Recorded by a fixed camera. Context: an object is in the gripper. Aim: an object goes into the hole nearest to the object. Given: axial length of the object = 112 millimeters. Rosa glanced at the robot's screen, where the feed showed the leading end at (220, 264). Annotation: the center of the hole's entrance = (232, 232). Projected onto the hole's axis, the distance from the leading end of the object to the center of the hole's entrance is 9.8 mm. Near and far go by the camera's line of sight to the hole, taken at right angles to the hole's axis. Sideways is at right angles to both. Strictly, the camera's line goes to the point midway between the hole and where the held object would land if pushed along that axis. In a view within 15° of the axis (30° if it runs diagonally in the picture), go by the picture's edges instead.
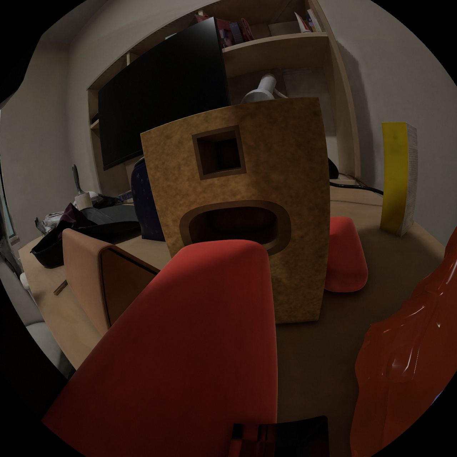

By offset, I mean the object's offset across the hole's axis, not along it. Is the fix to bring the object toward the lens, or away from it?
Toward the lens, 11.4 mm.

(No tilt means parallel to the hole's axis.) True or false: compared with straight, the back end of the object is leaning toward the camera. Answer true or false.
true

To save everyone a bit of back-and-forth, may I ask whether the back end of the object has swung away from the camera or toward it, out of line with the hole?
Toward
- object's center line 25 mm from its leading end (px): (206, 301)
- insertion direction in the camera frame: [0.19, -0.38, 0.91]
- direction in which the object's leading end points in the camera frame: [0.14, -0.30, 0.94]
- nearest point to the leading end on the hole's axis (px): (228, 242)
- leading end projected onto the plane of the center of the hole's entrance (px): (225, 253)
